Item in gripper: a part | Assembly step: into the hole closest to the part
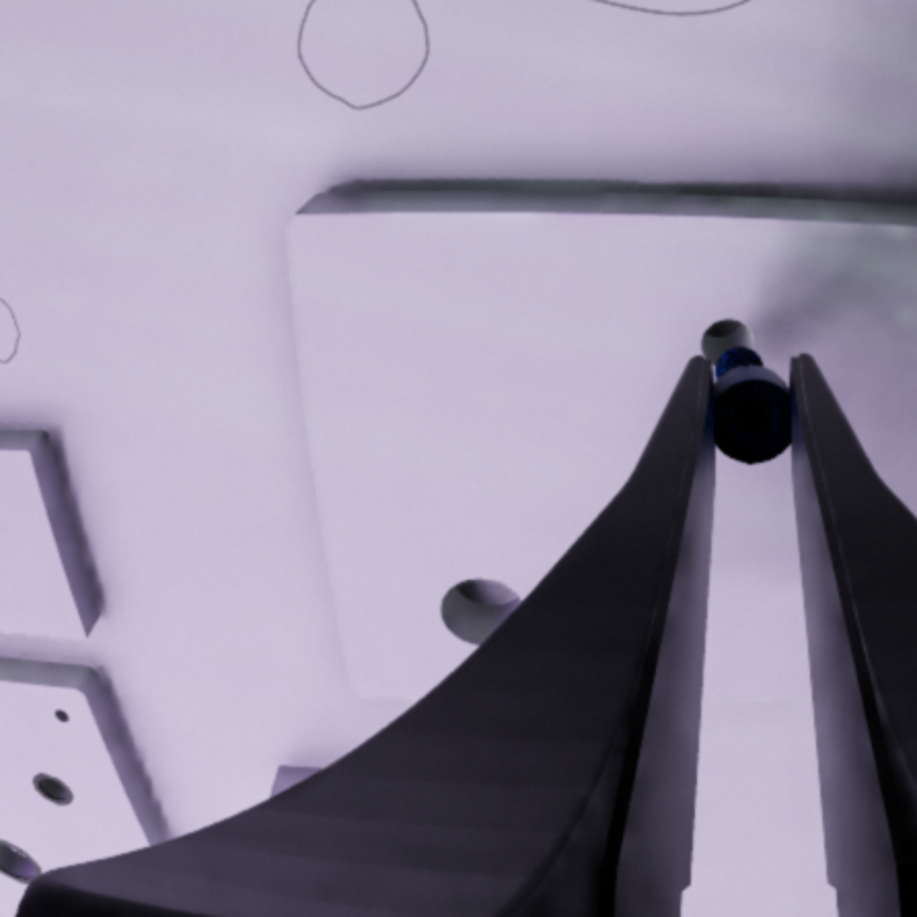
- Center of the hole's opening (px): (727, 344)
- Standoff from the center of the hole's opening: 10.3 mm
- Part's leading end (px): (739, 369)
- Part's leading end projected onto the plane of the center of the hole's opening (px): (731, 344)
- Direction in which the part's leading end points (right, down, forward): [-0.05, -0.31, 0.95]

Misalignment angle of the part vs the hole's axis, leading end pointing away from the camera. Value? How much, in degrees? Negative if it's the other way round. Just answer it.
10
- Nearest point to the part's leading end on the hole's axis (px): (734, 368)
